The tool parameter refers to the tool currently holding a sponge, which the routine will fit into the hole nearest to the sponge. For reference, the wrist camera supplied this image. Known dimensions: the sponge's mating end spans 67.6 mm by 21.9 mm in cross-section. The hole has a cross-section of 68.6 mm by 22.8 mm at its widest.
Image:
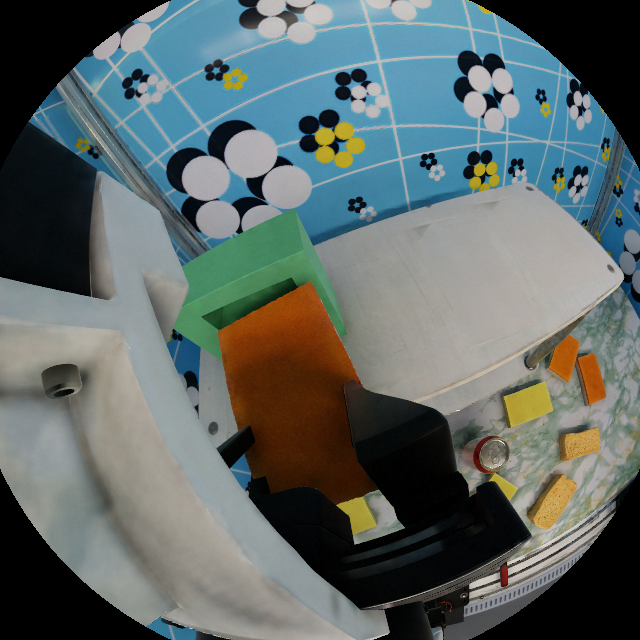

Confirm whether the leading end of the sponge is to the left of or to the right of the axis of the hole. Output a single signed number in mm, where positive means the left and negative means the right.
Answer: -11
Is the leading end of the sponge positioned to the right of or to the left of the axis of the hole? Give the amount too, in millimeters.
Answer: 11 mm right
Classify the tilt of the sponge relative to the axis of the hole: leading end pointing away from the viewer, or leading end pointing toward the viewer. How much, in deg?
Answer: 2 degrees toward
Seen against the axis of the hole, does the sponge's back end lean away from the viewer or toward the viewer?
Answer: away
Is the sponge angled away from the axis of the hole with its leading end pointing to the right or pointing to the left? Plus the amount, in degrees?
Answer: 11 degrees left
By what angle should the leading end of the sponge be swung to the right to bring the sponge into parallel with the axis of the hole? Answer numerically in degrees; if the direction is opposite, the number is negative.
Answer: 11
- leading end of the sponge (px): (268, 314)
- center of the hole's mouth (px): (251, 308)
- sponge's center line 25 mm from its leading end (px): (279, 348)
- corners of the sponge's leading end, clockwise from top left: (217, 331), (310, 280), (320, 297), (235, 342)
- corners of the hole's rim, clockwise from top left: (200, 316), (291, 277), (305, 299), (221, 332)
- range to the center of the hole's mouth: 16.0 cm
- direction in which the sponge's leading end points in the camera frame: [-0.36, -0.80, 0.49]
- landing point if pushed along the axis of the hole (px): (268, 305)
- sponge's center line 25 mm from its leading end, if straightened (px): (271, 348)
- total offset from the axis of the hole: 11 mm
